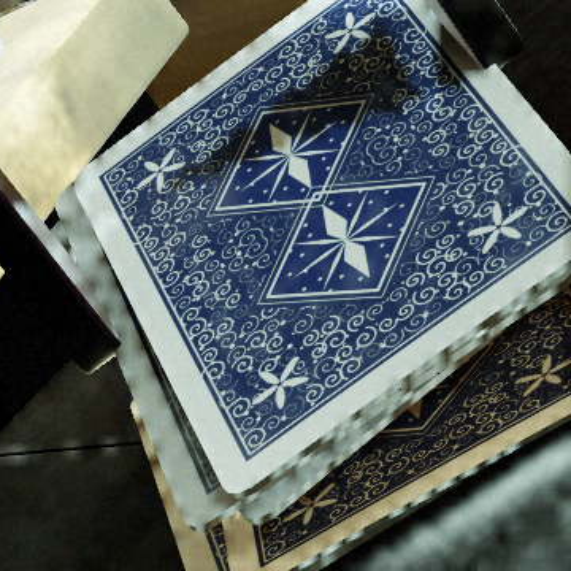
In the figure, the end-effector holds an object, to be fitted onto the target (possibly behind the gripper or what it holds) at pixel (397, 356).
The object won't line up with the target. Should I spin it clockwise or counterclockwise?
Spin it 6° clockwise.
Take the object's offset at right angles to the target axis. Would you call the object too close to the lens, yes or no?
No
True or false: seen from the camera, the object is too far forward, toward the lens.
False
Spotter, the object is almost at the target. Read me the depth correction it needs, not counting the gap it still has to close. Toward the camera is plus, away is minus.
+4.3 mm
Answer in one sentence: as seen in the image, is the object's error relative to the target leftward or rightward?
Its error is leftward.
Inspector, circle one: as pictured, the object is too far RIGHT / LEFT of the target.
Left
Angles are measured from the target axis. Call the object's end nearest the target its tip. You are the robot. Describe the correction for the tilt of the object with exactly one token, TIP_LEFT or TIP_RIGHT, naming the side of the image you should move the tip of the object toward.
TIP_LEFT
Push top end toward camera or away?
away
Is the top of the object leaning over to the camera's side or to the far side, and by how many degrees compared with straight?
To the camera's side, 17 degrees.
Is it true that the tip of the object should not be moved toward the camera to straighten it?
No
